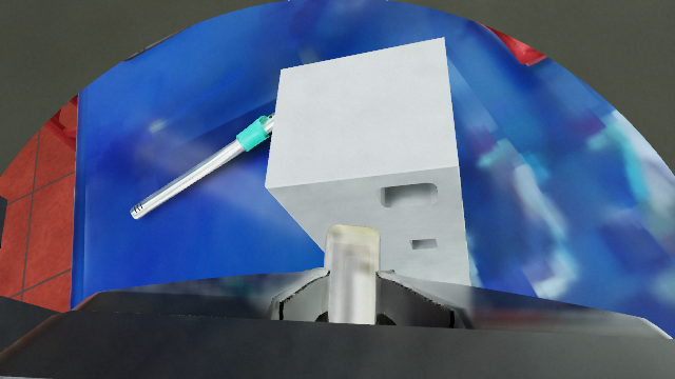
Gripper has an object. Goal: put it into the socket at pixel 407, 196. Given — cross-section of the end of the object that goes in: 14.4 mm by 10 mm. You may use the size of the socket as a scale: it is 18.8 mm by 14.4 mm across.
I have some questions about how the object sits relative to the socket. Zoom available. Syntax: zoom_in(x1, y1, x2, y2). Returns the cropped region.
zoom_in(200, 39, 540, 379)
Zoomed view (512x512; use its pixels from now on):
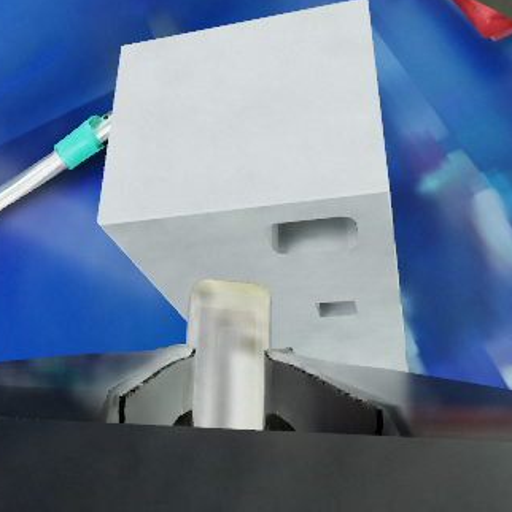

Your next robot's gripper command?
Swing the object's back end 4 degrees toward the viewer, pivoting on its leading end. Roll it 26 degrees anticlockwise, as seen from its back end. Shift the object 16.3 mm to the right and 10.3 mm away from the viewer. Then push it straight in.

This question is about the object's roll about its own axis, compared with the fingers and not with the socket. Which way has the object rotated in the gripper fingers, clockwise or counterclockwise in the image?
Clockwise
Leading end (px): x=229, y=286
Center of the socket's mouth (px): x=312, y=236
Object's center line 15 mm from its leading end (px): x=227, y=366
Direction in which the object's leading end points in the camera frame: [0.05, -0.91, 0.42]
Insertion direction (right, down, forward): [0.04, -0.88, 0.48]
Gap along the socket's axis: 15.8 mm
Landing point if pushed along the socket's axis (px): x=231, y=212
